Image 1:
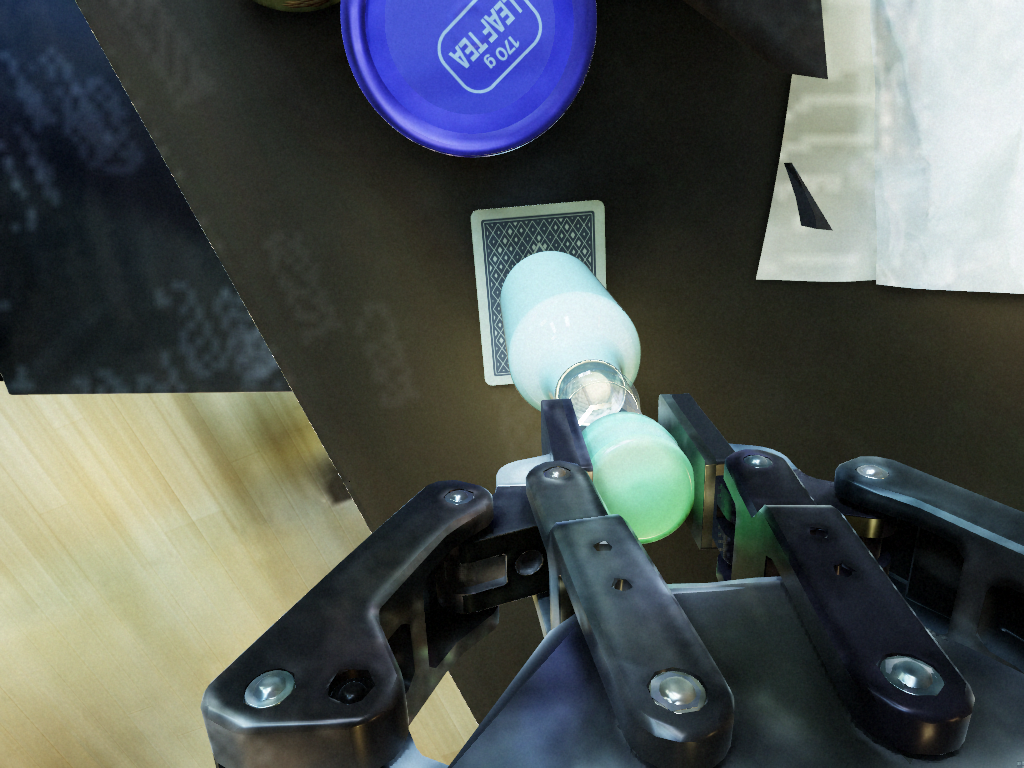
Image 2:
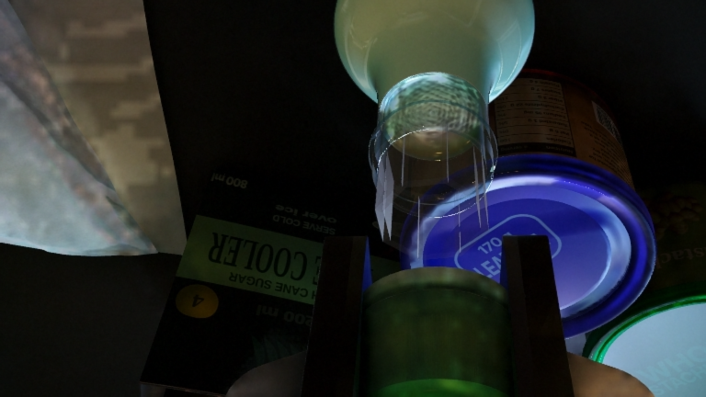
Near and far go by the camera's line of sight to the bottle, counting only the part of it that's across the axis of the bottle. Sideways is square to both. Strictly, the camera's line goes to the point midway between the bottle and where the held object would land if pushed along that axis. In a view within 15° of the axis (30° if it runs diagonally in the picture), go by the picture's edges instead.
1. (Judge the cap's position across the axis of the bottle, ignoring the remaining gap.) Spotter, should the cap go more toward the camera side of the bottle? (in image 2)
Yes
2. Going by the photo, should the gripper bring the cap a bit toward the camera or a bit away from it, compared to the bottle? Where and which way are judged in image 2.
A bit toward the camera, 2 mm.
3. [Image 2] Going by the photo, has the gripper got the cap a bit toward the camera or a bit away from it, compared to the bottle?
A bit away from the camera, 2 mm.
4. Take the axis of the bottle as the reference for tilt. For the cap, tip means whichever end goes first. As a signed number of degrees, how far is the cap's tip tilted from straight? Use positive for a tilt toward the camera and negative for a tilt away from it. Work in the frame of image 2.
+9.7°
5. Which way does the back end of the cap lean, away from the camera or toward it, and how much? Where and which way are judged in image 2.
Away from the camera, 9.7 degrees.
